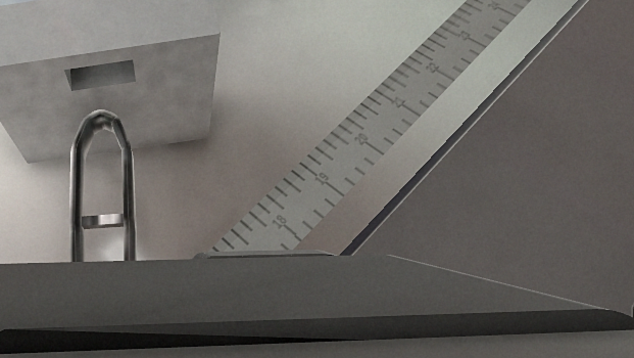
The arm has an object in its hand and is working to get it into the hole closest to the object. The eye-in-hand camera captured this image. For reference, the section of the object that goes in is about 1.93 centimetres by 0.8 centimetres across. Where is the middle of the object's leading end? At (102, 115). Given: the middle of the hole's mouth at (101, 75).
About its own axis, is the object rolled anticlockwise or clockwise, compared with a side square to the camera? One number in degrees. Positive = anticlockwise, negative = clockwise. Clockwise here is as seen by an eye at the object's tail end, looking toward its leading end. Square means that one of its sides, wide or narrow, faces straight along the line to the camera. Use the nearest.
10

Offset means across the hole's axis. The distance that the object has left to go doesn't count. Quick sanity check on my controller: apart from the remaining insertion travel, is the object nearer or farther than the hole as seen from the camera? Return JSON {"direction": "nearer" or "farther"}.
{"direction": "farther"}

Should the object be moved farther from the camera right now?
No

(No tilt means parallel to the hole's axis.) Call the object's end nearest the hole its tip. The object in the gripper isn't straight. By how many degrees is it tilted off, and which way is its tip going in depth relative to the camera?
5°, tip toward the camera

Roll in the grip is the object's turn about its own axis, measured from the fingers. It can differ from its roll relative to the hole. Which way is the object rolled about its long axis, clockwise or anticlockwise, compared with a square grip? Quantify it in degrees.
8 degrees anticlockwise

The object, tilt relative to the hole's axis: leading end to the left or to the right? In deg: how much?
5 degrees right

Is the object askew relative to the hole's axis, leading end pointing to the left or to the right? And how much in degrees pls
5 degrees right

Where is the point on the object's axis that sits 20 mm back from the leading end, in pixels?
(102, 169)

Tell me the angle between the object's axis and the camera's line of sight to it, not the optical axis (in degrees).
59

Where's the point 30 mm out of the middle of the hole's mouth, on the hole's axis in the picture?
(108, 156)

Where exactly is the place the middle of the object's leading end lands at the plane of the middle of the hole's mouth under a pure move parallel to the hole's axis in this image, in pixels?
(101, 99)
